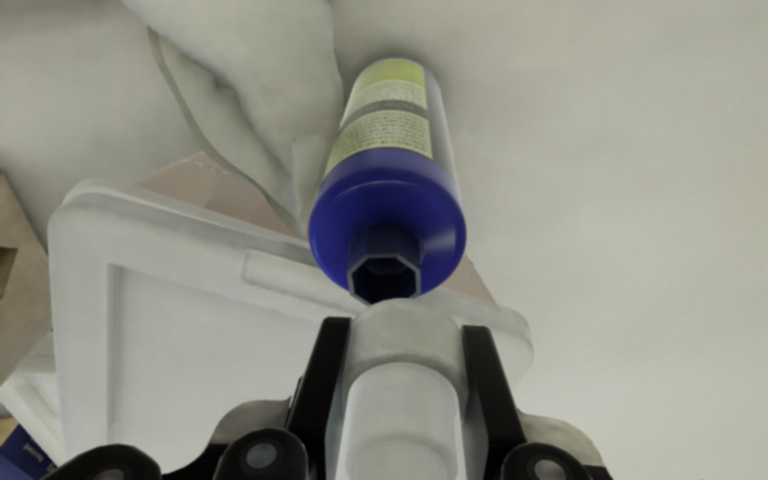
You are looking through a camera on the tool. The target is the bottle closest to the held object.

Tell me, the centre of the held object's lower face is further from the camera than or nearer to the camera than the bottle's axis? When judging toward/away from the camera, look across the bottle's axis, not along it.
Nearer

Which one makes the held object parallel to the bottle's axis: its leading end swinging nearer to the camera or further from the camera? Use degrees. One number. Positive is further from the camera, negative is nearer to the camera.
-7

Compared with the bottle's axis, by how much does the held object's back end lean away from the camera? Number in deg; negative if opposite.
-7

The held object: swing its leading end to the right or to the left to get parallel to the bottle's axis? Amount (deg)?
1° left

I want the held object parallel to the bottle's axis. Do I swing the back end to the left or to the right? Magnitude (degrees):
1° right

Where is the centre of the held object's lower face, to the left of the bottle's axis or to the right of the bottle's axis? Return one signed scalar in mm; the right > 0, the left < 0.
+5.6

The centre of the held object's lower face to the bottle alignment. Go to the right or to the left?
Left

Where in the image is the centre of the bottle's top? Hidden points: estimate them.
x=384, y=282

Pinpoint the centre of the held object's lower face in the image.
x=404, y=345

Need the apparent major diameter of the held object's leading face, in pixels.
118

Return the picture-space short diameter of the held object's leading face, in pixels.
91

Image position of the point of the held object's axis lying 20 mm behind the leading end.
x=402, y=415

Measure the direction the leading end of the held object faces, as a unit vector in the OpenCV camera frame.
[0.06, -0.47, 0.88]

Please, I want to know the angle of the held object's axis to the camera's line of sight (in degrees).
41

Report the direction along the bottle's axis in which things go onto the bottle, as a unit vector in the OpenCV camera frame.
[0.04, -0.58, 0.82]

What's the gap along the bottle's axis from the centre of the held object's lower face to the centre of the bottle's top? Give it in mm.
24.5 mm

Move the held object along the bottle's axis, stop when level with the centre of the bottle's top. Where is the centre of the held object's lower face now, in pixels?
x=404, y=278
